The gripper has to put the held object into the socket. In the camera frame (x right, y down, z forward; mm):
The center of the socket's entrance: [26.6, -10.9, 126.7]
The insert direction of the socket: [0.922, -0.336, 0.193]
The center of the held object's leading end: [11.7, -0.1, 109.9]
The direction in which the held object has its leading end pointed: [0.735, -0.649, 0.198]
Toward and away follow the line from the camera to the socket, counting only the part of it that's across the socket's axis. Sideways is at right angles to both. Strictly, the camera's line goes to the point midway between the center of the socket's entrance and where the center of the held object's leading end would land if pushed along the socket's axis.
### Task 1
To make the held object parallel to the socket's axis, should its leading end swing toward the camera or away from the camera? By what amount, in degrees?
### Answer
toward, 1 degree
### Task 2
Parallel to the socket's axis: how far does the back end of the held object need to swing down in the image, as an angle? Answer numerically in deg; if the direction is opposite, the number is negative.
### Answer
-21
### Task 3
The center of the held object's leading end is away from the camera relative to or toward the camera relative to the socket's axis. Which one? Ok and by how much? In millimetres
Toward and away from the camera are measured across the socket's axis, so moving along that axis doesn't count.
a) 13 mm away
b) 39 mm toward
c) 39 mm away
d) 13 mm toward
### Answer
d
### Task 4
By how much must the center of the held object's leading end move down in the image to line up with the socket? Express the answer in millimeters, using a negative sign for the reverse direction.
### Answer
-5
